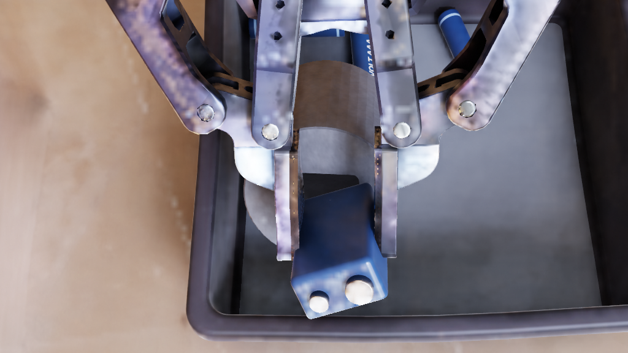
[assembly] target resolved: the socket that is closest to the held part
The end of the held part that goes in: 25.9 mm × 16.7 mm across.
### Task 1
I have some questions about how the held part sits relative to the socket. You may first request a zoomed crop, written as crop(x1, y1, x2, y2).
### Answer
crop(200, 113, 440, 353)
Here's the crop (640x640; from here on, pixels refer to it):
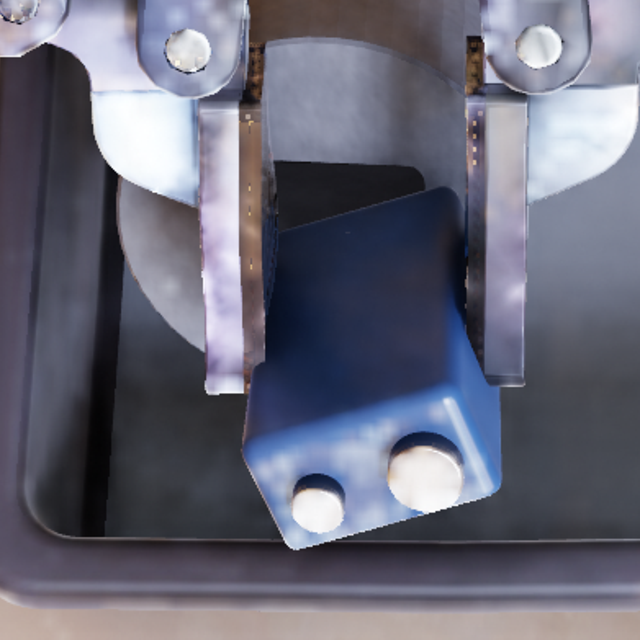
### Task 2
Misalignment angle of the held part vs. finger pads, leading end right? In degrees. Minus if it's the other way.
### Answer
1
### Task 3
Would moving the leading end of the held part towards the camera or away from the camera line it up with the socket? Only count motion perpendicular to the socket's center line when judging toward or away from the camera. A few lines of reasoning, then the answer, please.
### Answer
Leading end at (383, 255), socket at (321, 221)
Gap along the axis ≈ 4.5 mm
Pushed straight in, it lands at (384, 236)
Its miss has a component of 9.3 px away from the camera
Scale that way ≈ 6.73 px/mm
Offset = 9.3 / 6.73 = 1.4 mm
Answer: towards
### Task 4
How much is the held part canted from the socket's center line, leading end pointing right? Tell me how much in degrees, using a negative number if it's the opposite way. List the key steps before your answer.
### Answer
Leading end at (383, 255)
30 mm back along its center line: (376, 392)
If it were straight, that would be at (373, 394)
The difference has a component of 3.3 px right
At about 8.66 px/mm, that's 3.3 / 8.66 = 0.4 mm
Its back end leans asin(0.4 / 30) = 1° that way, so its leading end points left
Answer: -1
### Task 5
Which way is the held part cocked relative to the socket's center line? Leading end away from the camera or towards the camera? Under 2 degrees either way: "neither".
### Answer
neither
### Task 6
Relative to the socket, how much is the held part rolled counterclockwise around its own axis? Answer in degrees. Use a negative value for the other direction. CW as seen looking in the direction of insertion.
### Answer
20
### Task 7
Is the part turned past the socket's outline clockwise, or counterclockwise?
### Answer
counterclockwise
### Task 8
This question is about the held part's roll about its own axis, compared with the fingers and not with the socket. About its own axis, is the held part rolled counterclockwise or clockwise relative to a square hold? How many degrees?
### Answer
counterclockwise, 18 degrees
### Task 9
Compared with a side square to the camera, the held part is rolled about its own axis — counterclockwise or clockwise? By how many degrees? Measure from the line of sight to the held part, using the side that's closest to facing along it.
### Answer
counterclockwise, 21 degrees
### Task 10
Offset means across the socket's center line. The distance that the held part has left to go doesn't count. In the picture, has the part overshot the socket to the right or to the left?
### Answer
It has overshot to the right.
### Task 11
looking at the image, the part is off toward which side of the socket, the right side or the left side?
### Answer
the right side
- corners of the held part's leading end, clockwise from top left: (267, 228), (456, 175), (497, 282), (312, 333)
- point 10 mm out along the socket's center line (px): (316, 264)
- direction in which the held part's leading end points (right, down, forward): [0.05, -0.50, 0.86]
